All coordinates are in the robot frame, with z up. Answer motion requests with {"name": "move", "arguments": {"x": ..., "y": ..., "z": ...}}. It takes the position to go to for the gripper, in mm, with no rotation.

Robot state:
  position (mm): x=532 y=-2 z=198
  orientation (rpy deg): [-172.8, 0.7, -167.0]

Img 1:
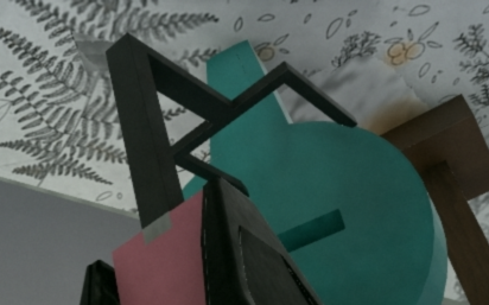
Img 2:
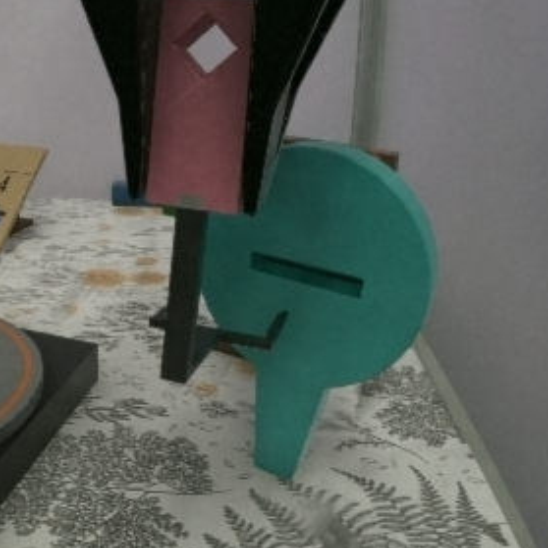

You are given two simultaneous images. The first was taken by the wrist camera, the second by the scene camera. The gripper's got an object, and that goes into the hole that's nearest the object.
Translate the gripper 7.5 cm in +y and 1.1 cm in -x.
{"name": "move", "arguments": {"x": 521, "y": 73, "z": 198}}
